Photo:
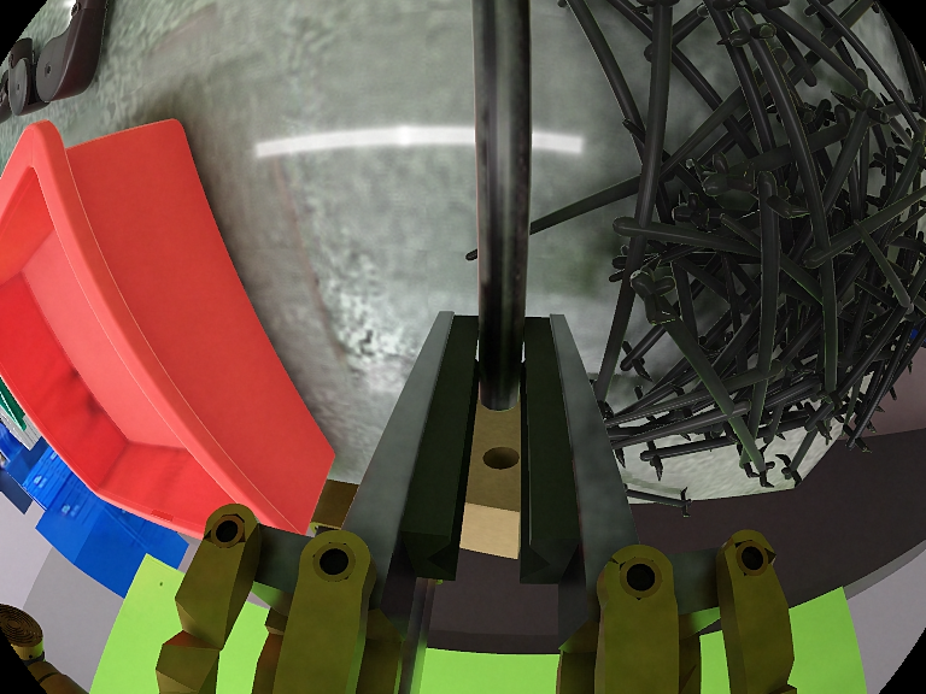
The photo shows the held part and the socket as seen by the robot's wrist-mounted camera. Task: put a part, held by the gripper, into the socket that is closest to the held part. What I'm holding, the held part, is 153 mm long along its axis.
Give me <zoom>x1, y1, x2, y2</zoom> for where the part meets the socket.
<zoom>410, 310, 640, 540</zoom>
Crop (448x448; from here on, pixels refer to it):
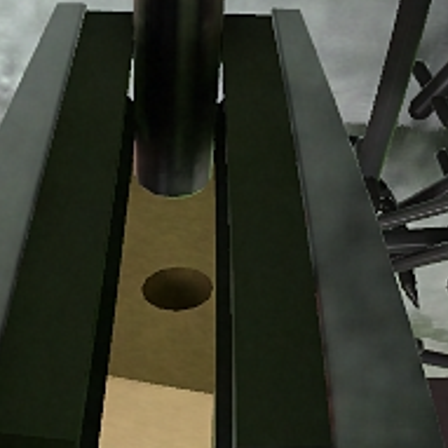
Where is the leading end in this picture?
(172,181)
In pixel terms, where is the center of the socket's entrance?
(177,288)
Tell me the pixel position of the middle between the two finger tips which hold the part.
(176,75)
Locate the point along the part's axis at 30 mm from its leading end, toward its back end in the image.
(178,28)
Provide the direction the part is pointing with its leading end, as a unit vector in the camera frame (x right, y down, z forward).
[0.03, 0.81, 0.58]
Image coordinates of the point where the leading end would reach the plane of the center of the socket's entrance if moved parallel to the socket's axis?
(178,302)
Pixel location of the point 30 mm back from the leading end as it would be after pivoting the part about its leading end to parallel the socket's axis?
(163,28)
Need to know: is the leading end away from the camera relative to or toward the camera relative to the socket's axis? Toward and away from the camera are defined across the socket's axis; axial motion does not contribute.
toward
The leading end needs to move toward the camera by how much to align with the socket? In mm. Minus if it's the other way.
-4
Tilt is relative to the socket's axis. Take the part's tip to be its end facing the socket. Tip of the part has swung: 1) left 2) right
1
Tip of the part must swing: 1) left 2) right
2
